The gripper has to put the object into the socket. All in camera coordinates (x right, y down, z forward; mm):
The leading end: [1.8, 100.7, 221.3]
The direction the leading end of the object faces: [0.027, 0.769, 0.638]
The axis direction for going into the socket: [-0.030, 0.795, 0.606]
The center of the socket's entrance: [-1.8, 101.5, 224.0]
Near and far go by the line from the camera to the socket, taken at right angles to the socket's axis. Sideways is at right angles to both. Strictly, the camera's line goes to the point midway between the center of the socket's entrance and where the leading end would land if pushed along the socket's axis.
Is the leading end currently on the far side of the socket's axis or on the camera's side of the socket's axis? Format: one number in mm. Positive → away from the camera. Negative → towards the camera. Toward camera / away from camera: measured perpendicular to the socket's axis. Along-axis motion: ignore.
-1.5

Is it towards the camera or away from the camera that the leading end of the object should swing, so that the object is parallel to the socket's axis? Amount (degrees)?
3° towards

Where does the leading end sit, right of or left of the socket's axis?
right

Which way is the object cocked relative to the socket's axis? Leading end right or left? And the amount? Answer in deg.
3° right
